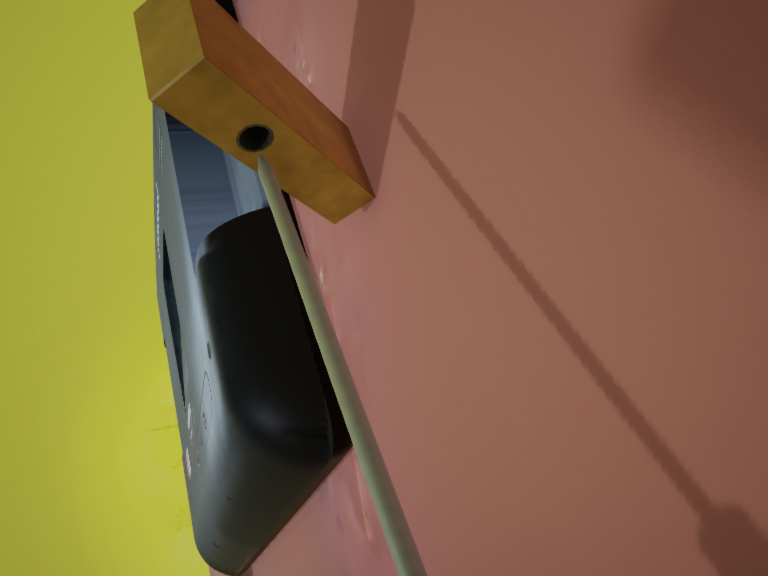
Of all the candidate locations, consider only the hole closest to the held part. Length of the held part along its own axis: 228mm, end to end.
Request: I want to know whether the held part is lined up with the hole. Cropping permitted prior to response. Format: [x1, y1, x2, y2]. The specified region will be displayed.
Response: [190, 100, 350, 260]
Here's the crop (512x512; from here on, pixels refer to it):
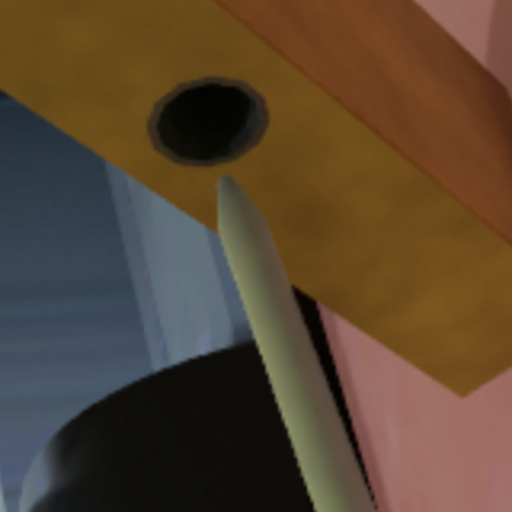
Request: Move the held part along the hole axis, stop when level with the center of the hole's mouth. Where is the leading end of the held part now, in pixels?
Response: [212, 136]
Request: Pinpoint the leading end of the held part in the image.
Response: [226, 182]
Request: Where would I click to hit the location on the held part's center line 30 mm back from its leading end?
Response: [302, 393]
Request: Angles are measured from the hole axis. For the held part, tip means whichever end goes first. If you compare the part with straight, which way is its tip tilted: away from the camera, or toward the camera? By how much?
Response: Away from the camera, 13 degrees
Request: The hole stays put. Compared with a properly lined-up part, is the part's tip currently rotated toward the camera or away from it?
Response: The tip is rotated 13° away from the camera.
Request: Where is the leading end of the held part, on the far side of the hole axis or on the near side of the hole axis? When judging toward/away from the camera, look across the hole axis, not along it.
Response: far side
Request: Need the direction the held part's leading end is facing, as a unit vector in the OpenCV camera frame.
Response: [-0.33, -0.69, 0.64]
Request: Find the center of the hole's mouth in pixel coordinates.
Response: [209, 123]
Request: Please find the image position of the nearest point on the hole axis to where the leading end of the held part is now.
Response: [222, 169]
